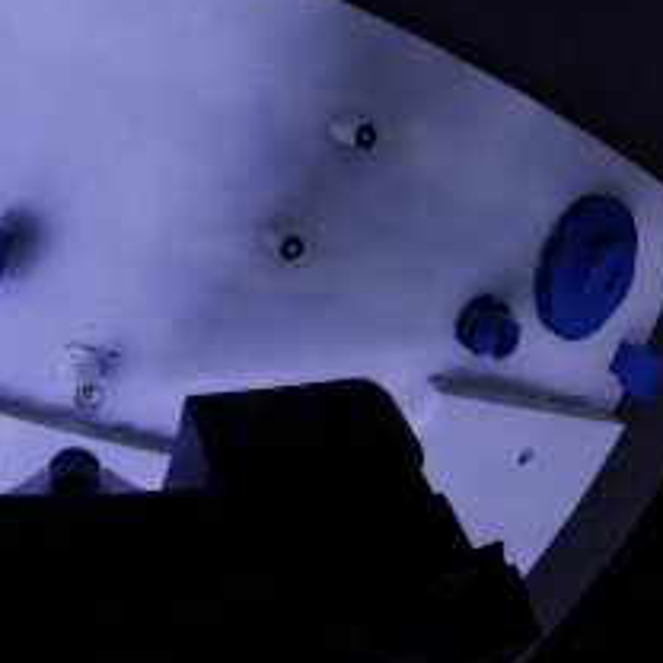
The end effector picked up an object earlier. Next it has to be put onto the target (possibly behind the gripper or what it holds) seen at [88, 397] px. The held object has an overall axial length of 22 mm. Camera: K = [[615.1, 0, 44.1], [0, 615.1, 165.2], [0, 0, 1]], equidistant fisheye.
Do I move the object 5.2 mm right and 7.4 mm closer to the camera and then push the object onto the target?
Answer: No. Tilt the object's rear end 9.1° farther from the camera, pivoting on its leading end. Then make that move, and push it straight on.
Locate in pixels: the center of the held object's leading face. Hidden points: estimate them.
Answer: (74, 468)
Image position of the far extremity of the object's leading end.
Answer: (75, 490)
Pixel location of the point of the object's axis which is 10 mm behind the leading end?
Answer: (75, 486)
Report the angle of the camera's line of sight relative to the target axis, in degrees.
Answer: 32.2°
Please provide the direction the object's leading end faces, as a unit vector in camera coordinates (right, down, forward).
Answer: [0.03, -0.02, 1.00]
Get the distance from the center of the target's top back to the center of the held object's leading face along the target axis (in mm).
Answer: 26.2 mm
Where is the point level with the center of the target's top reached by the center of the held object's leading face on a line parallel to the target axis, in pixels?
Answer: (72, 417)
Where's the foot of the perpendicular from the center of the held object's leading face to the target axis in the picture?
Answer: (92, 446)
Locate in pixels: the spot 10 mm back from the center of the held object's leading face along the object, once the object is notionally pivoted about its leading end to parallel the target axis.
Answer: (75, 491)
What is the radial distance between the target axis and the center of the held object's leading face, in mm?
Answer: 9.0 mm
